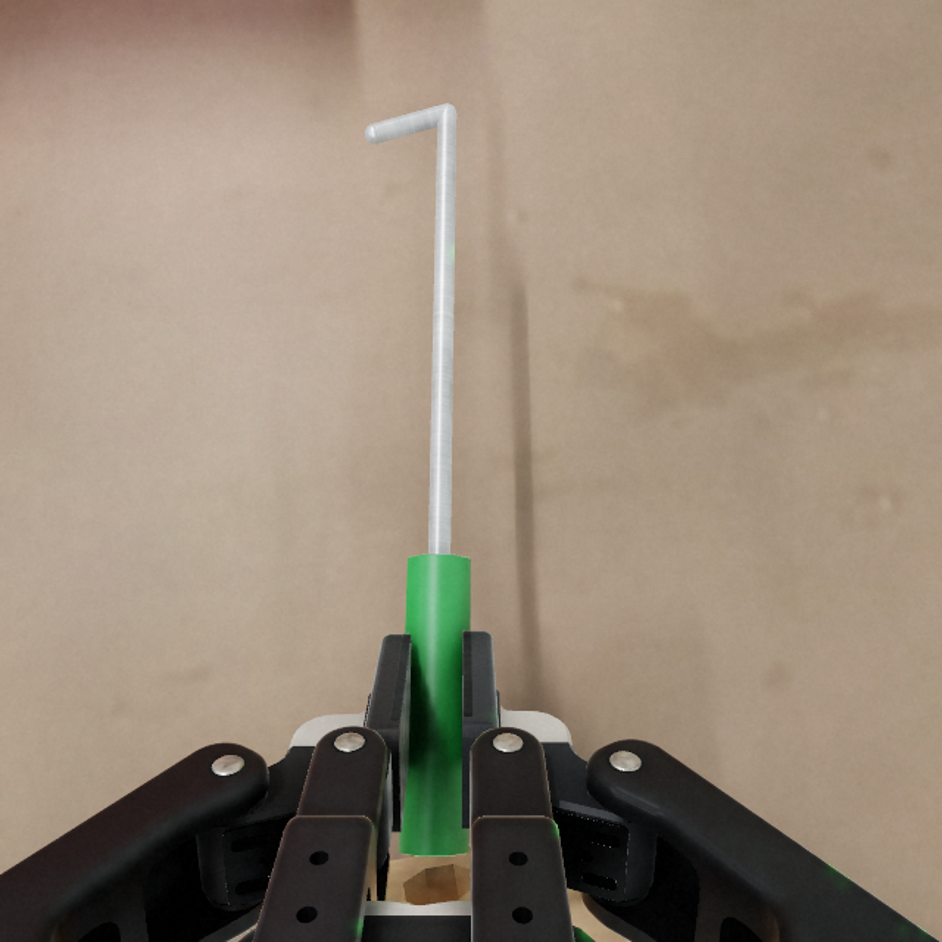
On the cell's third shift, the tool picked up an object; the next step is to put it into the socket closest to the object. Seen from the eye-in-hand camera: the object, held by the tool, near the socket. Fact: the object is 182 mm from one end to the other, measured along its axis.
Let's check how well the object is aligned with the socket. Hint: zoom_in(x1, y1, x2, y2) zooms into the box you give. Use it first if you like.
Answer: zoom_in(210, 522, 630, 942)
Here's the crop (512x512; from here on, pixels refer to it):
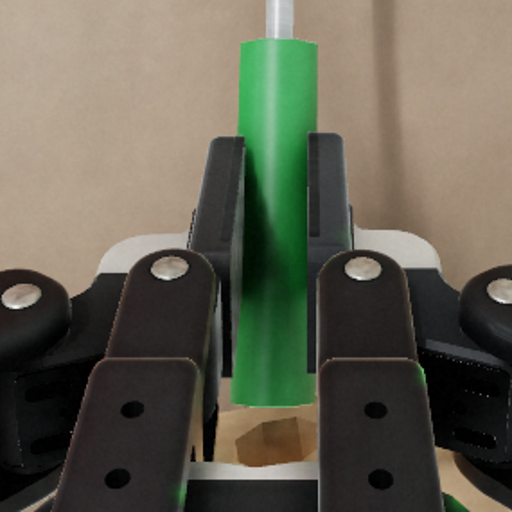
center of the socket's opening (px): [278, 442]
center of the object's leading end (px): [272, 401]
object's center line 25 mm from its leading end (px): [275, 244]
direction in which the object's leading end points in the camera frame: [-0.01, 0.96, -0.29]
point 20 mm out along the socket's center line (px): [259, 327]
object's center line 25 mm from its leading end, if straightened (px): [248, 254]
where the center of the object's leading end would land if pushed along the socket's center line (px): [281, 454]
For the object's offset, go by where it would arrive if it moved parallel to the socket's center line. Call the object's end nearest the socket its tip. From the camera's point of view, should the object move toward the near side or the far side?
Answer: Toward the far side.
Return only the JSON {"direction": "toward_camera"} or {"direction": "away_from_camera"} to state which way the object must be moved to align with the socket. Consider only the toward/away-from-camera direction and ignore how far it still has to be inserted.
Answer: {"direction": "away_from_camera"}
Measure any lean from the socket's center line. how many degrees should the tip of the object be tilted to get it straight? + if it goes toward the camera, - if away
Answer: -17.8°
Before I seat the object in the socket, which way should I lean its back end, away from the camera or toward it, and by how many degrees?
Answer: Toward the camera, by 17.8 degrees.
